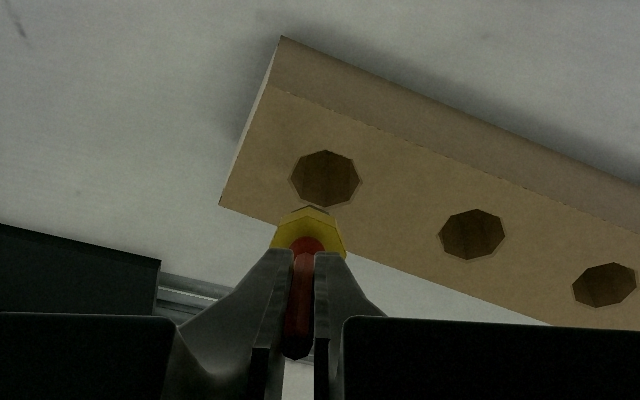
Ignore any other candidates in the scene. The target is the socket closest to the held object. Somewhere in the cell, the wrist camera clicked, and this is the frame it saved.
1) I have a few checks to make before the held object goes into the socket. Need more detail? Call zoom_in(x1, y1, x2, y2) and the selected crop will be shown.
zoom_in(110, 50, 460, 400)
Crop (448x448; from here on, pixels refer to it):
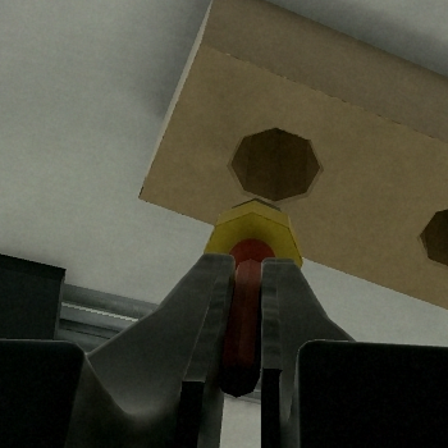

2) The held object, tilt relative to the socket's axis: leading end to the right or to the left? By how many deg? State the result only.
Left, 0.2°

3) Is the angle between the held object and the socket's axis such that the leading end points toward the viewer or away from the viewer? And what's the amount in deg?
Away, 25.7°

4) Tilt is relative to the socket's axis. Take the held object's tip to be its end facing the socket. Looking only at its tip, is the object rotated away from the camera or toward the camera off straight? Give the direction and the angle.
Away from the camera, 25.7°
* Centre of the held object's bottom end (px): (255, 230)
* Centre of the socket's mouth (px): (275, 167)
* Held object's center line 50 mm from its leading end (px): (248, 290)
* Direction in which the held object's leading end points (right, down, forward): [0.01, -0.19, 0.98]
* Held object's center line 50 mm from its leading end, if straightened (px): (238, 383)
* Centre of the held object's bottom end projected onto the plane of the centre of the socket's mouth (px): (262, 166)
